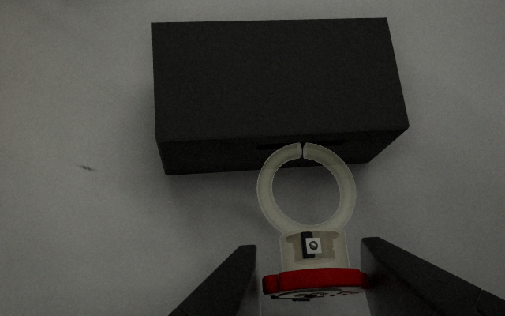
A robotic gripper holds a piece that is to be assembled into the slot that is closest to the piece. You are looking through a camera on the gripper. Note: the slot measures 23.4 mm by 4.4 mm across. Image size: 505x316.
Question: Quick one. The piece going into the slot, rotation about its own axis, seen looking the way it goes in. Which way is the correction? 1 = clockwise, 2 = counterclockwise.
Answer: 2

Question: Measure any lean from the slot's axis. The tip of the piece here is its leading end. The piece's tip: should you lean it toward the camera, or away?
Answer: toward

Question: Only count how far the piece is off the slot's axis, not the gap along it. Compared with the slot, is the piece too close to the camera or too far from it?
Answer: Too close

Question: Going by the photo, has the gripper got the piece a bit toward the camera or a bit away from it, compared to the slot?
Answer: A bit toward the camera, 10 mm.

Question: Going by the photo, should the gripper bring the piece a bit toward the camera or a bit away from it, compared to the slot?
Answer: A bit away from the camera, 10 mm.

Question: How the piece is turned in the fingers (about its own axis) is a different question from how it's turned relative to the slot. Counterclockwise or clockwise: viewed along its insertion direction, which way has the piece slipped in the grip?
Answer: It has slipped clockwise in the grip.

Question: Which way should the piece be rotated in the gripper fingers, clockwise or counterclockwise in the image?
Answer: Counterclockwise
